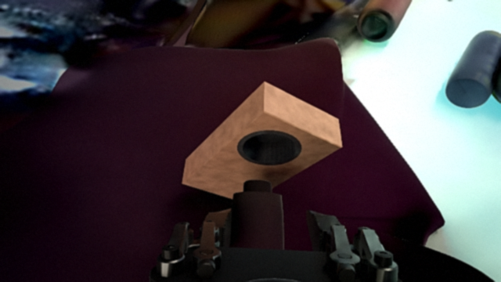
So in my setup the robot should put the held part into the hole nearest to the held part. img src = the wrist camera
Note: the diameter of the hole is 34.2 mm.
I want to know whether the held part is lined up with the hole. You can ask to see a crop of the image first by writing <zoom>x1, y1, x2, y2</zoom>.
<zoom>150, 92, 340, 282</zoom>
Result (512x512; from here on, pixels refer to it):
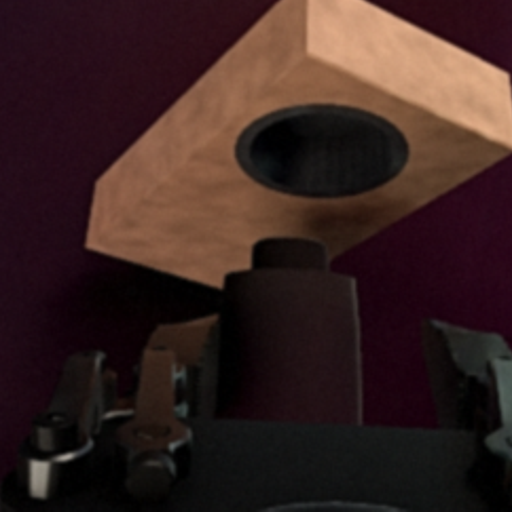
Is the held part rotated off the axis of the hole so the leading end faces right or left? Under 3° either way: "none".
none
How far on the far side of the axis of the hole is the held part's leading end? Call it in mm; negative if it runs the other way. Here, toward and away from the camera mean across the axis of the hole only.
+21
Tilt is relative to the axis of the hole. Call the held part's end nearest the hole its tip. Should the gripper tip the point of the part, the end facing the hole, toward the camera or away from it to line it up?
Away from it
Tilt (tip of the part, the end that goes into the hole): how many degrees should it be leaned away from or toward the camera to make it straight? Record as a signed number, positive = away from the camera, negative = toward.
17.5°
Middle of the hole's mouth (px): (321, 154)
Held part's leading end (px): (290, 242)
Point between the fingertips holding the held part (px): (324, 327)
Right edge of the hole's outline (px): (394, 156)
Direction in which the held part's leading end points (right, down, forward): [0.03, -0.96, 0.29]
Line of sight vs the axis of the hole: 57.1°
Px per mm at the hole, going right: 4.2
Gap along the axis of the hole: 13 mm
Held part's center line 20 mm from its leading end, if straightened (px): (288, 317)
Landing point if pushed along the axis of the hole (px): (291, 199)
